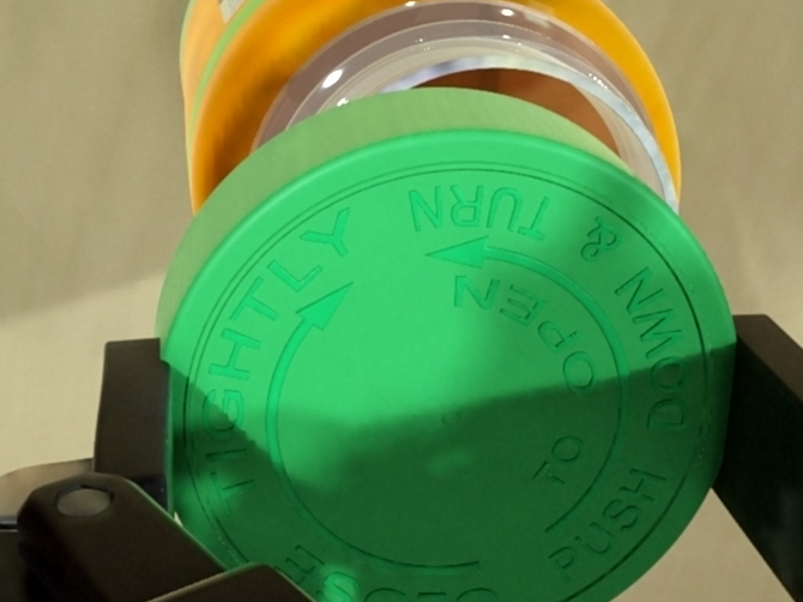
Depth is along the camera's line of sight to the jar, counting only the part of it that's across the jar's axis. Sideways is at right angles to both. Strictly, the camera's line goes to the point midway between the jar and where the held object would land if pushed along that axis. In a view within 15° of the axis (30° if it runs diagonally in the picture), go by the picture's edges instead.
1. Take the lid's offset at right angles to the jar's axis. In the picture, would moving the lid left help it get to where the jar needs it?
No
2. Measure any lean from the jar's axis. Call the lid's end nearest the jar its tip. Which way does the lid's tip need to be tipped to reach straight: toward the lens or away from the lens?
Away from the lens, by 2°.
